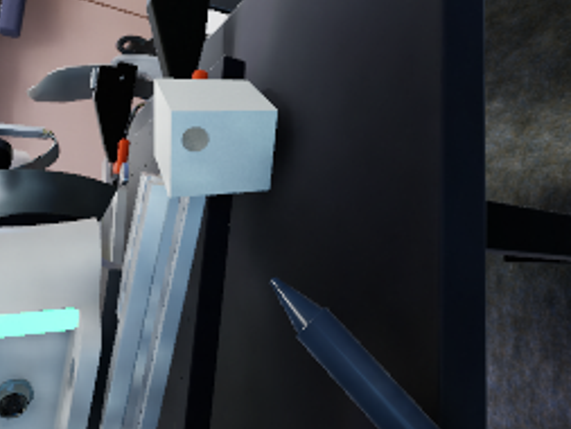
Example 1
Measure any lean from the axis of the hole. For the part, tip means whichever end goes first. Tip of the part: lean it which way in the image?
Right
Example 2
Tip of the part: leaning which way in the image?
Left
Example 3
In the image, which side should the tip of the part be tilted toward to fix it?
Right
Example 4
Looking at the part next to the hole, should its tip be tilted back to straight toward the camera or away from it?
Its tip should be tilted back away from the camera.
